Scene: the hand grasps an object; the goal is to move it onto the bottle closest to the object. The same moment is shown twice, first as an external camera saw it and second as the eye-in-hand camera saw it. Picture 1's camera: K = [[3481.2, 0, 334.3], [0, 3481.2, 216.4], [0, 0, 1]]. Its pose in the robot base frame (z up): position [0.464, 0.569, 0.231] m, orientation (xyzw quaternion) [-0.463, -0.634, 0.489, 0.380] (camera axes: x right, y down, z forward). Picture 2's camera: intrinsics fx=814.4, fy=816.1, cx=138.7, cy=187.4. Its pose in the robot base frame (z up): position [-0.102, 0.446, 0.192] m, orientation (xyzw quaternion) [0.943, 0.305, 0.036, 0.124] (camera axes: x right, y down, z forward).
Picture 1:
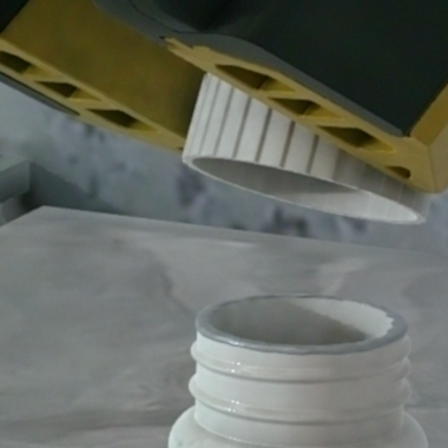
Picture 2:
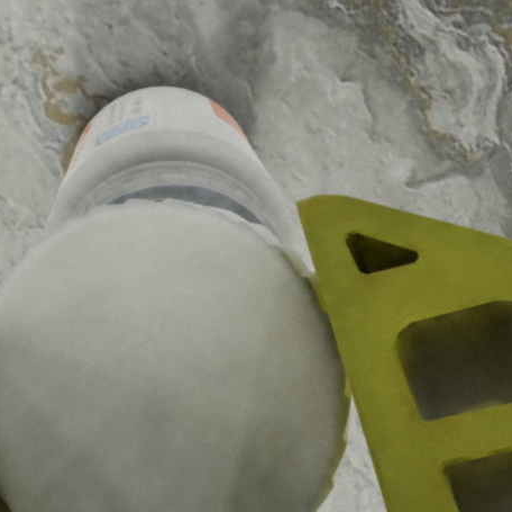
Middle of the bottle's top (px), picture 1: (301,319)
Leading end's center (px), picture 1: (303,190)
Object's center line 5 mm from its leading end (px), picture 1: (311,161)
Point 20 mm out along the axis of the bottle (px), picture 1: (305,202)
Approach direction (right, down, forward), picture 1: [-0.03, 0.97, 0.23]
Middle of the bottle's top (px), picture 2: (172,300)
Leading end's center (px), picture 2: (177,373)
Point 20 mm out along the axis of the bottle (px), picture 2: (178,363)
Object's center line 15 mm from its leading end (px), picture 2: (147,393)
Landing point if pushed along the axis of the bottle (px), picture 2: (172,302)
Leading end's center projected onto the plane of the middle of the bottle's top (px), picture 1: (300,319)
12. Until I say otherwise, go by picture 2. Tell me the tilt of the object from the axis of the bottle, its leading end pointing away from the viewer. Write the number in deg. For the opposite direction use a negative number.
+20
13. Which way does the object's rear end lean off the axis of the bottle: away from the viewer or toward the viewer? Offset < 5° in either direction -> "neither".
Toward
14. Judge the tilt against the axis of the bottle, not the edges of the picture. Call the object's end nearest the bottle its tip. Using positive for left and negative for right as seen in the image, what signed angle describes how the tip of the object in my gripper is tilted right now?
-13°
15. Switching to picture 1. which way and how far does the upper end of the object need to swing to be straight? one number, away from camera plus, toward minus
-21°
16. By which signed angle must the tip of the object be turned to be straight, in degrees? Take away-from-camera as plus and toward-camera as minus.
+21°
